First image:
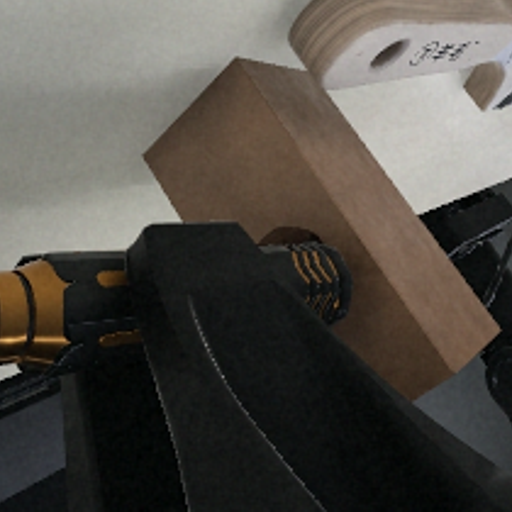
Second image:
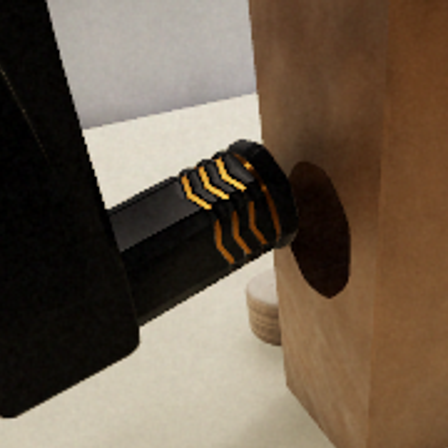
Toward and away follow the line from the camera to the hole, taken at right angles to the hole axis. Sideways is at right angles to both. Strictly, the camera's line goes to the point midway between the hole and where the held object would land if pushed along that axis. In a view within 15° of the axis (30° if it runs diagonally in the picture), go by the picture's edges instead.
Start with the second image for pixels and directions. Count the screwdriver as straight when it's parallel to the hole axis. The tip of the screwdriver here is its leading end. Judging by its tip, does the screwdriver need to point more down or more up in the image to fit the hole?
down

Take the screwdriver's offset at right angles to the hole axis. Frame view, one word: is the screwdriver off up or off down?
up

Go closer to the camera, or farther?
Closer.

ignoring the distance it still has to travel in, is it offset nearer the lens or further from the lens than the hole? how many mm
further from the lens, 4.6 mm
